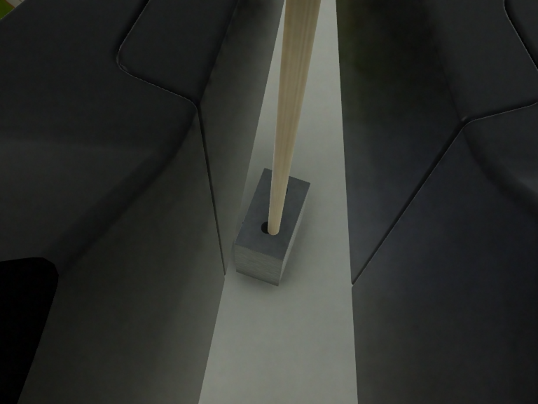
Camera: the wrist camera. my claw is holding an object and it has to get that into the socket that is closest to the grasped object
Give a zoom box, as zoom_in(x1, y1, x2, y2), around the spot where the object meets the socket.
zoom_in(210, 180, 310, 280)
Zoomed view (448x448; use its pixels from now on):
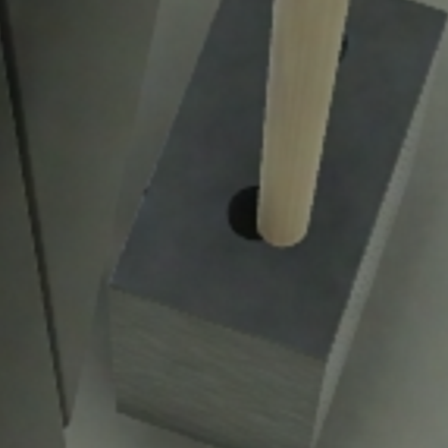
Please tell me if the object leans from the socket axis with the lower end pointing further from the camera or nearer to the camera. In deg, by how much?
further, 5.9°
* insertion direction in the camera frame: [-0.03, 0.39, 0.92]
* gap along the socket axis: 9 mm
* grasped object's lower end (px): (282, 223)
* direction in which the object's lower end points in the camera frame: [-0.03, 0.30, 0.95]
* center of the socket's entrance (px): (256, 213)
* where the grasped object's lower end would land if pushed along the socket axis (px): (278, 255)
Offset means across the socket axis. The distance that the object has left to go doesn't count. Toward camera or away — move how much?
4 mm away from the camera.
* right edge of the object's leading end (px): (307, 226)
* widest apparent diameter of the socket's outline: 58 px
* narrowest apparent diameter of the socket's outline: 55 px
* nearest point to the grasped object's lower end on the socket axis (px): (258, 180)
